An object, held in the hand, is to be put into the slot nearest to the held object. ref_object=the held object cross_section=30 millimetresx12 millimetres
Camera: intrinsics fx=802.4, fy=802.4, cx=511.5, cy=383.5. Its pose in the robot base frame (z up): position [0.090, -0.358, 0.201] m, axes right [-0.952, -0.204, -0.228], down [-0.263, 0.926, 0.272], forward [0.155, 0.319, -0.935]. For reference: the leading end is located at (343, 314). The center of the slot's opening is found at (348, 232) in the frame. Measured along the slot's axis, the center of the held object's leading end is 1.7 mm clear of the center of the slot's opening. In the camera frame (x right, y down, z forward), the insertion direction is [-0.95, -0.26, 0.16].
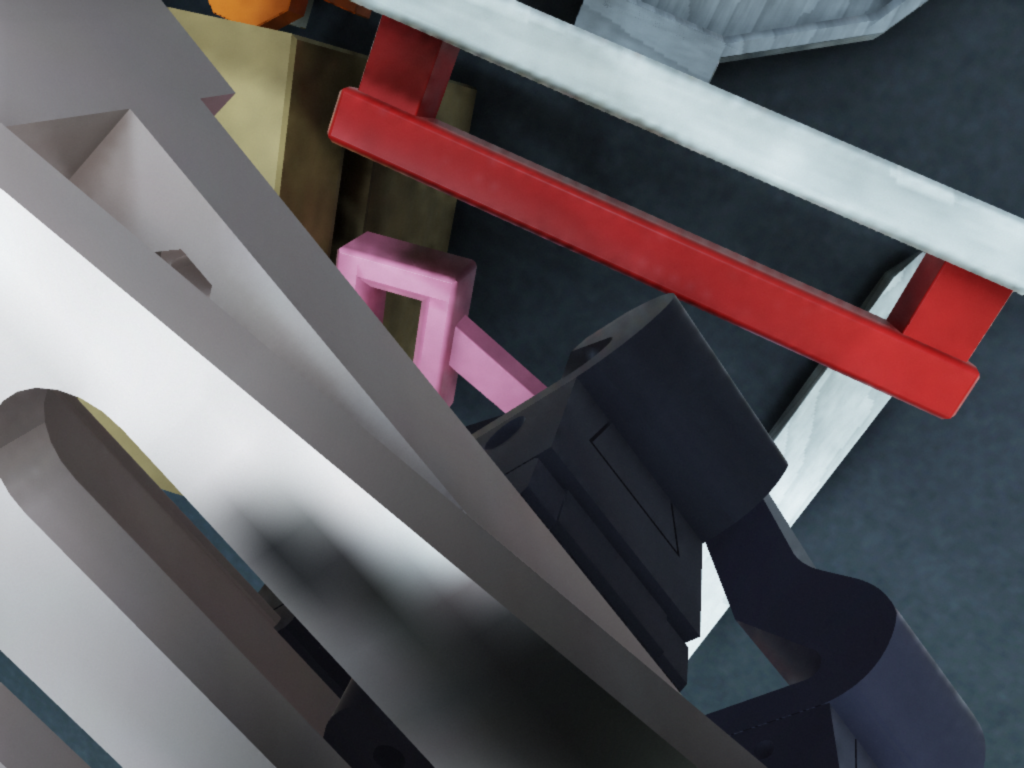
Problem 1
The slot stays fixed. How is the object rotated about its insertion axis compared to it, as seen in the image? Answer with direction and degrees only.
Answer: counterclockwise 9 degrees

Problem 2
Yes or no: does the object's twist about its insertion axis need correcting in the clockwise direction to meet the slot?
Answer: Yes

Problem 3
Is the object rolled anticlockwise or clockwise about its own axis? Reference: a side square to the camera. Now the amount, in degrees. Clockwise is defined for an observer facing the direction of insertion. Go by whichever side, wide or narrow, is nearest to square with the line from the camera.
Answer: anticlockwise, 26°

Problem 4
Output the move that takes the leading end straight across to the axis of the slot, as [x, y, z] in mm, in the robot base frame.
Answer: [0.0, -14.7, -1.3]

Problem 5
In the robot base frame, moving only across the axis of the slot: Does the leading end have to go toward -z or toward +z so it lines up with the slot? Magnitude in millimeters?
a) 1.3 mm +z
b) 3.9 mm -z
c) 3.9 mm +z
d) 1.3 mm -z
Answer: d

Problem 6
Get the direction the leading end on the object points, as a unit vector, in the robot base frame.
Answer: [1.00, -0.02, 0.01]

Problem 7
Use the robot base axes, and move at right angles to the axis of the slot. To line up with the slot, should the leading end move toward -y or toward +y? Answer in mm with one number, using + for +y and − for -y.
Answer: -14.7

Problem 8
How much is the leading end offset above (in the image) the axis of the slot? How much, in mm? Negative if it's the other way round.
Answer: -14.5

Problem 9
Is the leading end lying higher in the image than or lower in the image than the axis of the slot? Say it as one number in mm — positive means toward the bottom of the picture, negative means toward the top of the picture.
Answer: 14.5

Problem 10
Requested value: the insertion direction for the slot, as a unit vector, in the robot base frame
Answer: [1.00, 0.00, 0.00]

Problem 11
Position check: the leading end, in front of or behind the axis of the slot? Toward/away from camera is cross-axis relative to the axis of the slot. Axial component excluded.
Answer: behind

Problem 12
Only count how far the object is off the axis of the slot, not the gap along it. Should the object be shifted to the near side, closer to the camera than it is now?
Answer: Yes

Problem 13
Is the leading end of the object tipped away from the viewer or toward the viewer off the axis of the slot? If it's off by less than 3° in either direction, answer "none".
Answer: none

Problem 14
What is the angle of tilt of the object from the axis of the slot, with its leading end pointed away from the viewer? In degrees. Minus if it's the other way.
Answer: -1
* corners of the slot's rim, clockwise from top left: (345, 144), (375, 145), (351, 309), (321, 322)
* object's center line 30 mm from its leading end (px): (498, 359)
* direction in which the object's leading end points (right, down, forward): [-0.95, -0.28, 0.14]
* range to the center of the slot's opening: 14.9 cm
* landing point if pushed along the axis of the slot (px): (334, 312)
